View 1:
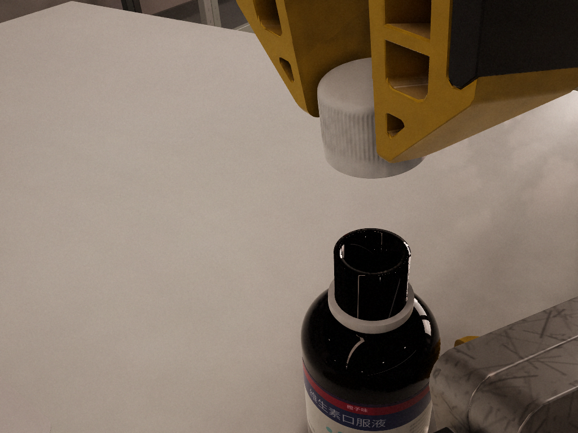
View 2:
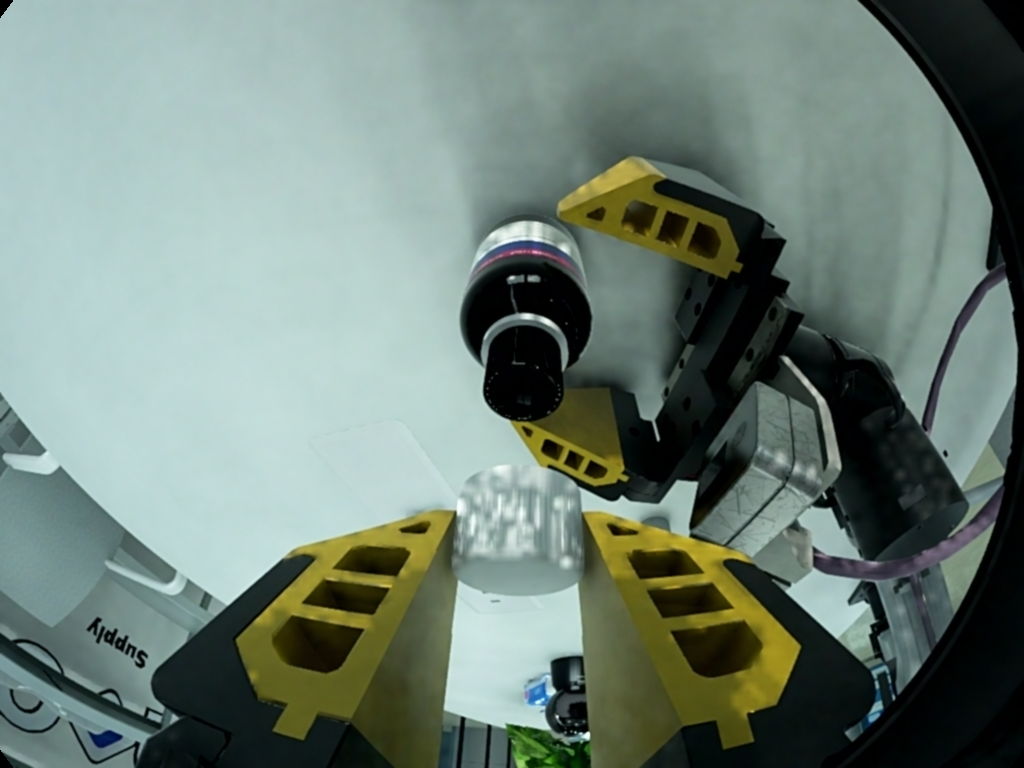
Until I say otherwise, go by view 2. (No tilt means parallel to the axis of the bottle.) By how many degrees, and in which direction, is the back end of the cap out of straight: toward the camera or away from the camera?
6°, away from the camera
